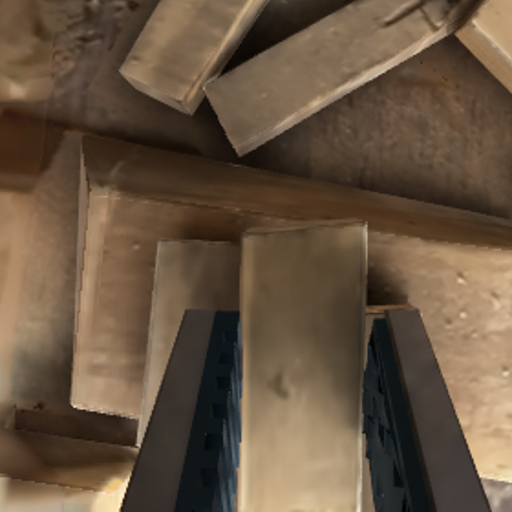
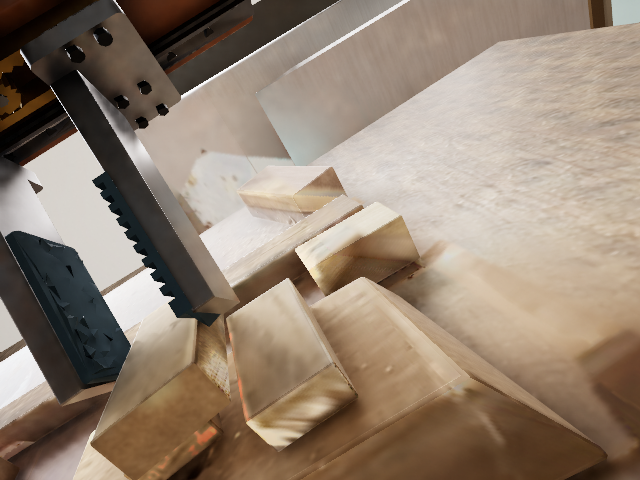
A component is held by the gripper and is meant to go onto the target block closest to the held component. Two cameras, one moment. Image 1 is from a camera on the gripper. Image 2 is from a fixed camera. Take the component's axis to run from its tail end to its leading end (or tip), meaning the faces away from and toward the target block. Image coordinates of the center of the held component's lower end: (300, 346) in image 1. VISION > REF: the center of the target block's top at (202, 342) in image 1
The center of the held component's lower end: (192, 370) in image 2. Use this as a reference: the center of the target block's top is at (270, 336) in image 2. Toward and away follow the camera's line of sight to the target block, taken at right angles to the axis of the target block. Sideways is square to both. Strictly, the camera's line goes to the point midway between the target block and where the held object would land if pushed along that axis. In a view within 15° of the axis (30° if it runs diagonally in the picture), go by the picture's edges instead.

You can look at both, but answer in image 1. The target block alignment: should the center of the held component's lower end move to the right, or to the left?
left

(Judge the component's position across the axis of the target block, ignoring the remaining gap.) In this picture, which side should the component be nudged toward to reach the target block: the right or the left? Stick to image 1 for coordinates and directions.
It should be nudged toward the left.
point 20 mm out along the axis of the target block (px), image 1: (176, 364)
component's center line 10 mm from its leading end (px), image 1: (301, 366)

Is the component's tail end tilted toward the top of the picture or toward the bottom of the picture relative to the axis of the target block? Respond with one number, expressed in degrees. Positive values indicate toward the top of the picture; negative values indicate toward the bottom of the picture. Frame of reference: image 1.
-9

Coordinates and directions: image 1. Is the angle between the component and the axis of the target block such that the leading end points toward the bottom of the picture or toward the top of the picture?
up
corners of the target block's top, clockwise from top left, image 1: (156, 236), (266, 242), (252, 456), (133, 451)
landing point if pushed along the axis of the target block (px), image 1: (300, 341)

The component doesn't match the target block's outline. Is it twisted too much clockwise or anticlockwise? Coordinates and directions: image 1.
anticlockwise

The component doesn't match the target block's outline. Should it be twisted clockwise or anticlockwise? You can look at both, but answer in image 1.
clockwise
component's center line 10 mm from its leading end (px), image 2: (167, 344)
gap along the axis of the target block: 0.6 cm
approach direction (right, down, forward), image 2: [0.45, 0.75, 0.48]
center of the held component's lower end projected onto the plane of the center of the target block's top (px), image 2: (205, 382)

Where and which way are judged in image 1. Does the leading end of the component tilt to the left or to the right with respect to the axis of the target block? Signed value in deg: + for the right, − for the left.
-1
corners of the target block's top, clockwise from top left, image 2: (224, 317), (288, 275), (335, 362), (243, 426)

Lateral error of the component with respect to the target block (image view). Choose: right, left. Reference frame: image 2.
Left

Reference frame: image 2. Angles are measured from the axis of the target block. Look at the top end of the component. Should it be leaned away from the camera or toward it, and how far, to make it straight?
Toward the camera, 9 degrees

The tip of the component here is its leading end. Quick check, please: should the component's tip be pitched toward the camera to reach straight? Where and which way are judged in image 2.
No
